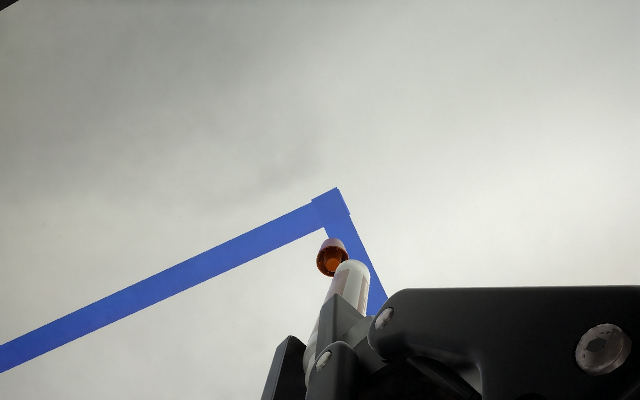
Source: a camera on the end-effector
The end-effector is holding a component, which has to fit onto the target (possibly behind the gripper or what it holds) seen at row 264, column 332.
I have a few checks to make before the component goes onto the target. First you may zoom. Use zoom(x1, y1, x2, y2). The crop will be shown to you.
zoom(300, 210, 400, 310)
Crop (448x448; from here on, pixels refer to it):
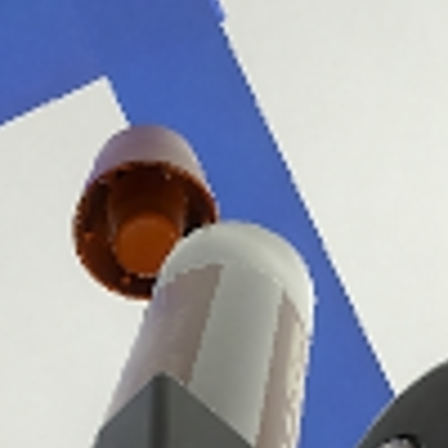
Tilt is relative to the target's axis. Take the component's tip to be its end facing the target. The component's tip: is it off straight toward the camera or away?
Away, by 6°.
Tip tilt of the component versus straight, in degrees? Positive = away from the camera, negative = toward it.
+6°
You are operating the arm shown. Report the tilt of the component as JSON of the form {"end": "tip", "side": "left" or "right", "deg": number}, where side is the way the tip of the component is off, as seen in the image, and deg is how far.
{"end": "tip", "side": "right", "deg": 7}
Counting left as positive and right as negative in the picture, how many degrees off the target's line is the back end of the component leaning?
7°
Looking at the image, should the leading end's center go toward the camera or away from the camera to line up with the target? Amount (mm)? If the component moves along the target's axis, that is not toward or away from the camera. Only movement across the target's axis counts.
away, 2.7 mm
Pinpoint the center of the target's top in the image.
x=147, y=245
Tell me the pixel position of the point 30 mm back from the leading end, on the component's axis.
x=212, y=387
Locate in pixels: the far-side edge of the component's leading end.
x=239, y=373
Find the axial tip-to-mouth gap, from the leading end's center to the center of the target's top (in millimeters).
24.9 mm
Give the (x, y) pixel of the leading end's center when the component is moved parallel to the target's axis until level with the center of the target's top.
x=226, y=220
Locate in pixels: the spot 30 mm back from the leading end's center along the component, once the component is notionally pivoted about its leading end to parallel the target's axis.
x=249, y=415
